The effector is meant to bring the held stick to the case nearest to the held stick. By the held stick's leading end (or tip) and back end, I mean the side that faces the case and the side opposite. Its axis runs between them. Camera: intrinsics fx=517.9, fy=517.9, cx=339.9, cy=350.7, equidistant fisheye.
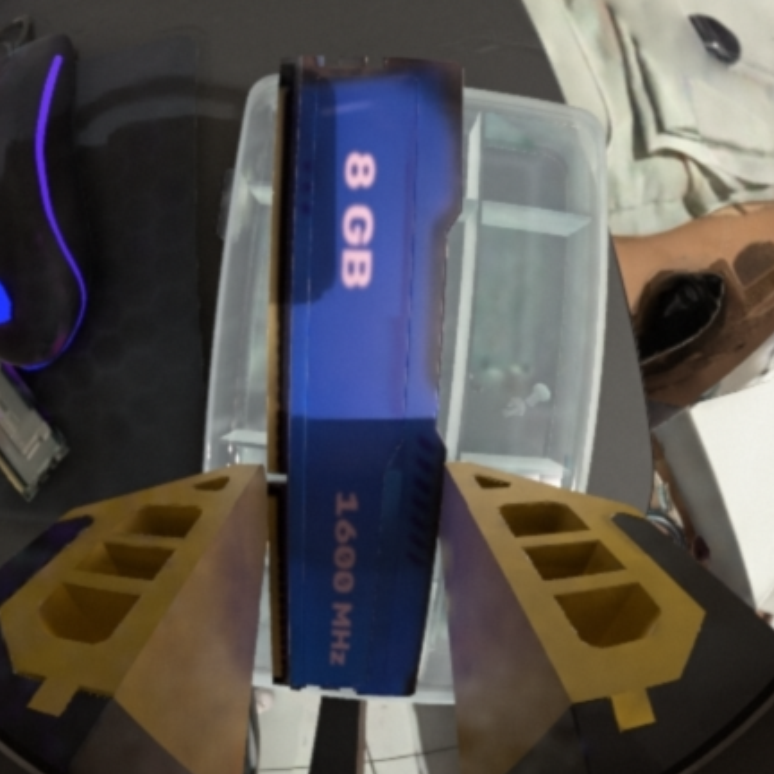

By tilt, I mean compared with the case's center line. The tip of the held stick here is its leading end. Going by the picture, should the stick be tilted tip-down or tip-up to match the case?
tip-down

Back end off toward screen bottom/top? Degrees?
Toward screen bottom, 8.7°

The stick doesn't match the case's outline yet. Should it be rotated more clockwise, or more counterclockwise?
It should be rotated more clockwise.

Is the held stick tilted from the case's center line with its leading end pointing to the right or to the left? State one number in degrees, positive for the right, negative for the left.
+0.4

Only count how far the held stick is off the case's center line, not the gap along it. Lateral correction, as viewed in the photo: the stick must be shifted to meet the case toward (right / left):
Right
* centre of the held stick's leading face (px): (369,416)
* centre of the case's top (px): (408,407)
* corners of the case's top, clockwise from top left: (250,70), (607,110), (535,705), (196,676)
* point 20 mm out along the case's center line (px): (417,418)
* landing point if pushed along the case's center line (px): (369,409)
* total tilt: 8.7 degrees
